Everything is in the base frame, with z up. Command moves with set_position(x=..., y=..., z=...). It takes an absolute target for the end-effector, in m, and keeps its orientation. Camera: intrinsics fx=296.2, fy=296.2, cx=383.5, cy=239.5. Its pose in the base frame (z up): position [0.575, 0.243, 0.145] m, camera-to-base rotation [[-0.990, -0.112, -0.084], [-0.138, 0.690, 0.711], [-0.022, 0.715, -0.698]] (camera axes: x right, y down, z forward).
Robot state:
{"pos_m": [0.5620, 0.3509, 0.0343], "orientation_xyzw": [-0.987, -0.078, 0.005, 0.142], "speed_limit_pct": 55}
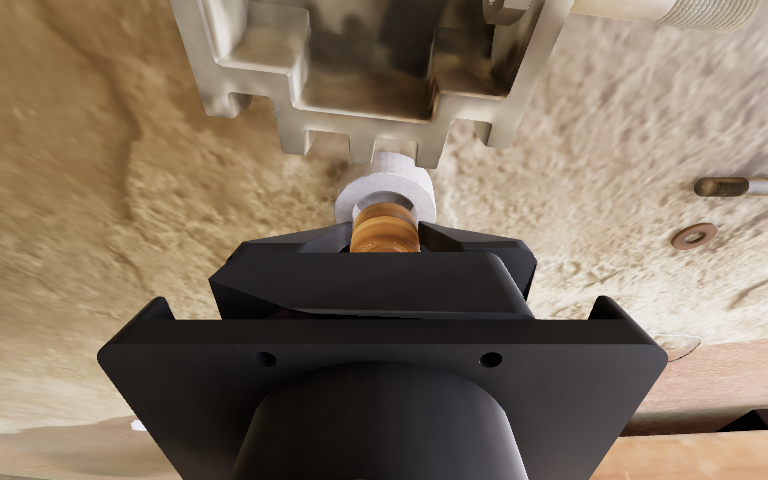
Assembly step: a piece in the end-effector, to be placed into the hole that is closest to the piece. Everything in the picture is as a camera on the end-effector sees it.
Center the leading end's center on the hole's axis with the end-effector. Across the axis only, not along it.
set_position(x=0.5626, y=0.3490, z=0.0343)
